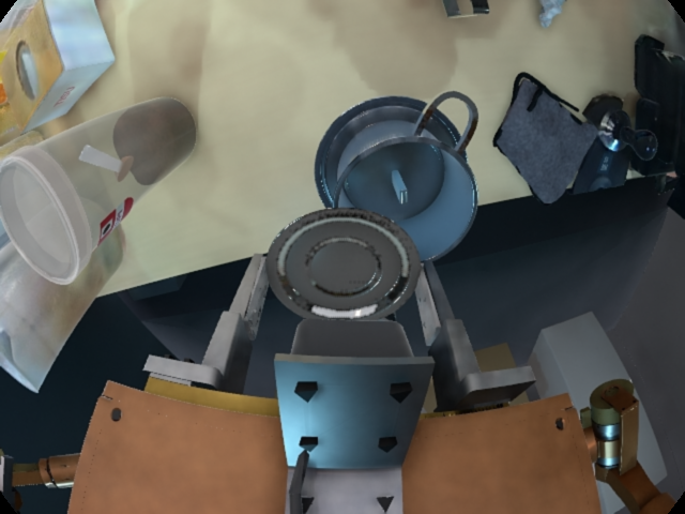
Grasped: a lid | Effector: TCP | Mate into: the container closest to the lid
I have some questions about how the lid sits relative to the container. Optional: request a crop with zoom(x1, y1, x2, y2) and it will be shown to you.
zoom(220, 60, 570, 410)
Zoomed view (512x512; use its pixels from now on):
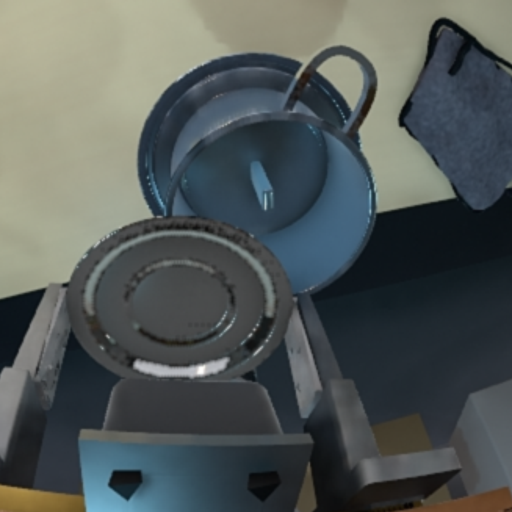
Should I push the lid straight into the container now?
No. Move the lid 35 mm to the right and 22 mm nearer to the camera. Then push it straight in.
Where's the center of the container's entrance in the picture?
[274, 219]
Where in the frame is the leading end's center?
[179, 303]
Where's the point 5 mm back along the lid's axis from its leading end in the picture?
[179, 313]
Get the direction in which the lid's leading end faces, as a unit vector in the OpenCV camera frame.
[0.01, -0.61, 0.79]
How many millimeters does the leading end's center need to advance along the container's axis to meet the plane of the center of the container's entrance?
7 mm
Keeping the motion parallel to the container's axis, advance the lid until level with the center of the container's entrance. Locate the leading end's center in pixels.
[179, 290]
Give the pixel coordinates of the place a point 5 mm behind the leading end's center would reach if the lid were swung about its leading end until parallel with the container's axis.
[179, 313]
